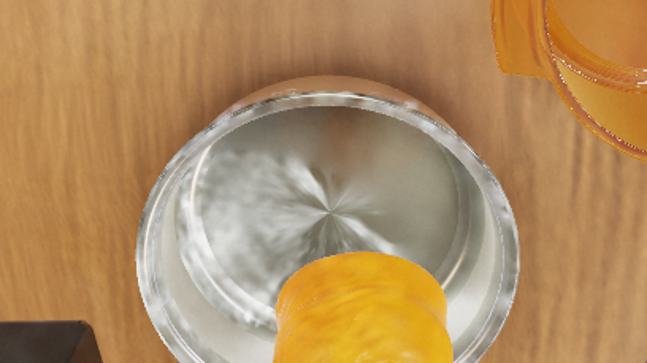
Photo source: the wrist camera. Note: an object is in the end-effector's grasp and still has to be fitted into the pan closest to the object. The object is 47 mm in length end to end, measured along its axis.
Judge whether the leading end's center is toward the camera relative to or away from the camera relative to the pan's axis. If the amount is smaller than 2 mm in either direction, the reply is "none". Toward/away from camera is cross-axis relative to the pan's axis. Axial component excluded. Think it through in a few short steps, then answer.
Leading end at (361, 307), pan at (327, 270)
Gap along the axis ≈ 21.4 mm
Pushed straight in, it lands at (359, 251)
Its miss has a component of 19.7 px toward the camera
Scale that way ≈ 3.45 px/mm
Offset = 19.7 / 3.45 = 5.7 mm
=> Toward

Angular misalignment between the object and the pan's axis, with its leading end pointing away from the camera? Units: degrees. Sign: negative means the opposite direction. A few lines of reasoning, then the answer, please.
If it were straight, the object would be seen about 38° from end-on
It's seen about 52° from end-on
Its back end leans 52 - 38 = 14° away from the camera, so its leading end points toward the camera
=> -14

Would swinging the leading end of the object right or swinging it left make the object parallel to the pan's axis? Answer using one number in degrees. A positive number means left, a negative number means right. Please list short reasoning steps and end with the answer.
Leading end at (361, 307)
10 mm back along its center line: (362, 347)
If it were straight, that would be at (362, 338)
The difference has a component of 0.4 px right
At about 4.76 px/mm, that's 0.4 / 4.76 = 0.1 mm
Its back end leans asin(0.1 / 10) = 1° that way, so its leading end points left
=> -1

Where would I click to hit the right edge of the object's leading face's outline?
(446, 307)

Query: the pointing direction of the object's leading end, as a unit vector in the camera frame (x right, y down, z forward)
[0.00, -0.52, 0.85]

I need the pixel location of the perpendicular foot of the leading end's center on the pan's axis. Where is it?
(325, 328)
